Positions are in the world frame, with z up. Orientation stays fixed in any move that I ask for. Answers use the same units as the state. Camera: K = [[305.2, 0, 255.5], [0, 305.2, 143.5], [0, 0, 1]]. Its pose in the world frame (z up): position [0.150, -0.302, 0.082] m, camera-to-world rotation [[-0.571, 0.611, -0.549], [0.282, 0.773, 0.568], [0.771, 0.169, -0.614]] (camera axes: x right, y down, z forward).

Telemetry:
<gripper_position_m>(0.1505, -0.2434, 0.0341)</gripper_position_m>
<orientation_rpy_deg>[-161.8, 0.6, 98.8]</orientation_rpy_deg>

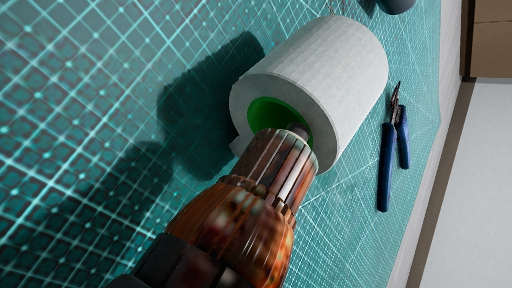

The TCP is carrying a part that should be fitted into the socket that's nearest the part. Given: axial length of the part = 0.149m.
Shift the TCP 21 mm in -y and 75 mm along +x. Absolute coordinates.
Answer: (0.2255, -0.2644, 0.0341)
